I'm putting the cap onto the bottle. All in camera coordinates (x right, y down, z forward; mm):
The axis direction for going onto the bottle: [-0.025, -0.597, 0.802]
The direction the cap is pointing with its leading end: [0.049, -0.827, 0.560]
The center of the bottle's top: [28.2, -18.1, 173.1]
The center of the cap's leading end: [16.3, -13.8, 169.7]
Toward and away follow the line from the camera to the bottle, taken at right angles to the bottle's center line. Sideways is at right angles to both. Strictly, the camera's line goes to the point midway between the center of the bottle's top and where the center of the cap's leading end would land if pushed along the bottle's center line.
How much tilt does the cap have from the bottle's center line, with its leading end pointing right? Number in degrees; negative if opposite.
9
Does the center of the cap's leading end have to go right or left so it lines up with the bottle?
right
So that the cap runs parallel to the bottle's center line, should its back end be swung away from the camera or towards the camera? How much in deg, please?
towards, 17°
